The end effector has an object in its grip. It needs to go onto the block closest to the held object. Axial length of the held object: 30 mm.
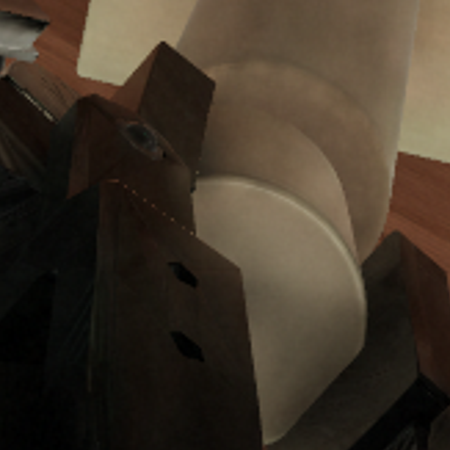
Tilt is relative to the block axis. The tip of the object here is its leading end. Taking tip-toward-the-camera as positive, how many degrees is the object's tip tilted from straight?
-4 degrees
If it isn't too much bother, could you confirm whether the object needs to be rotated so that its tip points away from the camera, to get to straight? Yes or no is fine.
No
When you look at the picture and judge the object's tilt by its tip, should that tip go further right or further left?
The tip should go further right.
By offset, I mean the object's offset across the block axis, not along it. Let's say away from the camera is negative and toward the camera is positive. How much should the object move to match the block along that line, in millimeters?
+2.9 mm
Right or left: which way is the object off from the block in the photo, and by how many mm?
Left, 3.2 mm
